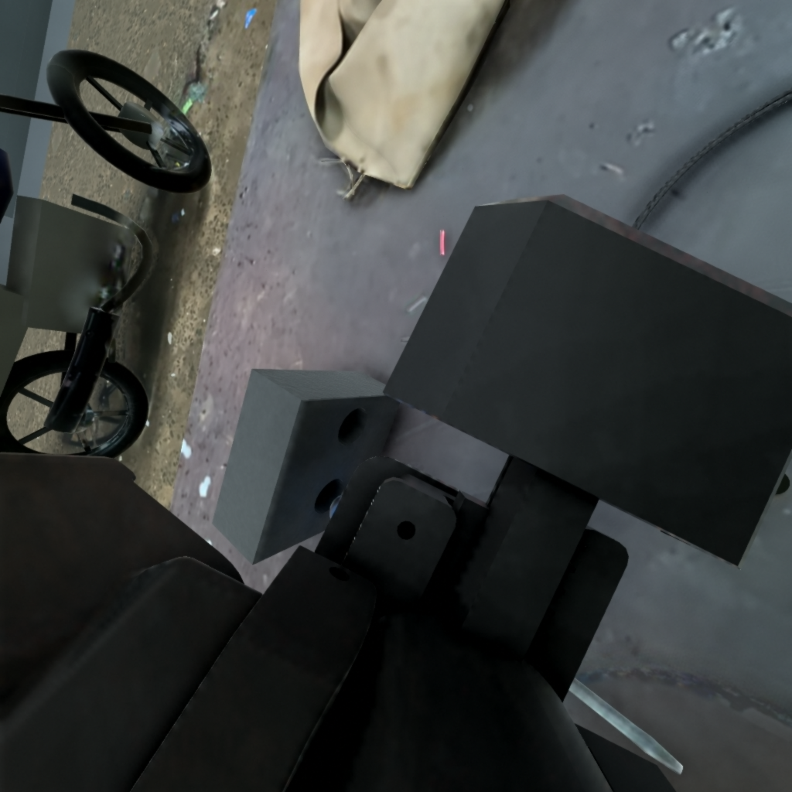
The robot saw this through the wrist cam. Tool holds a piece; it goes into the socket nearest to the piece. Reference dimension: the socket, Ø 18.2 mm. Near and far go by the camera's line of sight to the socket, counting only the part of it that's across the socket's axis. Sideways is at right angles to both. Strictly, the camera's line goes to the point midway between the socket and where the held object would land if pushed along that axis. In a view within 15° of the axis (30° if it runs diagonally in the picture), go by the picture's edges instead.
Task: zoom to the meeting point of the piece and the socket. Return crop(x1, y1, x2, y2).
crop(280, 450, 380, 550)
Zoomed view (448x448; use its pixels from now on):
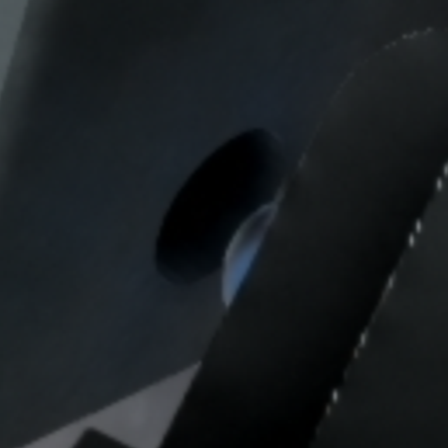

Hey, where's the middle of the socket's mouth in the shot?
[222, 206]

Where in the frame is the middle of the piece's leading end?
[254, 238]

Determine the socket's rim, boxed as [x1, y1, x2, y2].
[154, 128, 286, 285]

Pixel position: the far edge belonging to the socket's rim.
[254, 232]

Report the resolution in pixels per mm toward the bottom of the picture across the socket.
10.2

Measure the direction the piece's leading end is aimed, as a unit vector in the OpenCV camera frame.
[-0.75, -0.39, 0.53]

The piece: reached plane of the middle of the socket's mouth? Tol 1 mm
No

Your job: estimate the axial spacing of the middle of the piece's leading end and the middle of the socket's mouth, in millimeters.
5.2

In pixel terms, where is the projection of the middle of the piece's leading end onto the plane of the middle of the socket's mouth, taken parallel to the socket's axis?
[219, 211]

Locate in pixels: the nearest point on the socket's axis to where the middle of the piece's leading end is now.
[257, 234]
